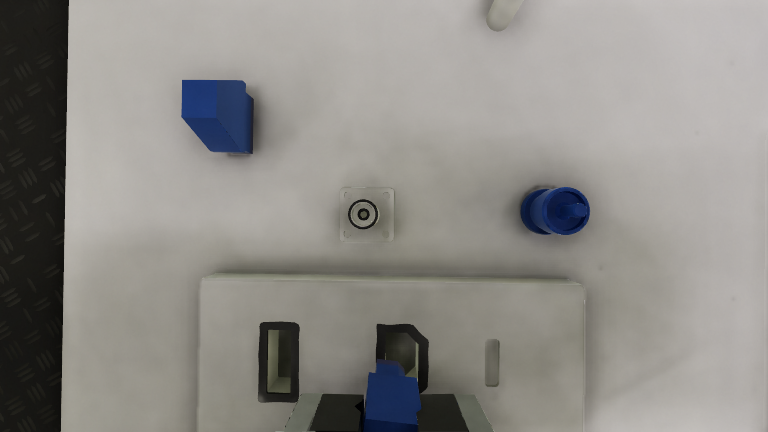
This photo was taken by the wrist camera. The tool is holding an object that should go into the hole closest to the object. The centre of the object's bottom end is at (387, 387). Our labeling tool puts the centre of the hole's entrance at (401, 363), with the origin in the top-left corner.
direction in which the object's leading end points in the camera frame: [0.00, -0.13, 0.99]
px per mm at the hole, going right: 3.3
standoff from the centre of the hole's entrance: 6.9 mm
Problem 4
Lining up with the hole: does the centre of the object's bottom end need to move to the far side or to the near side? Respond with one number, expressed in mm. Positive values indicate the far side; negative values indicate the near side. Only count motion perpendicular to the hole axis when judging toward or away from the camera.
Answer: -3.8
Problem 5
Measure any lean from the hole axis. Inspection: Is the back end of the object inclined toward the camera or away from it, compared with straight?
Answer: The back end is inclined 8° away from the camera.
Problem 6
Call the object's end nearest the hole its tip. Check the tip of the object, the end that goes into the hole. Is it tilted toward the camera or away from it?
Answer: Toward the camera
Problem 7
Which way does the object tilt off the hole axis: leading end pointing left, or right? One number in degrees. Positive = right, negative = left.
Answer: -1
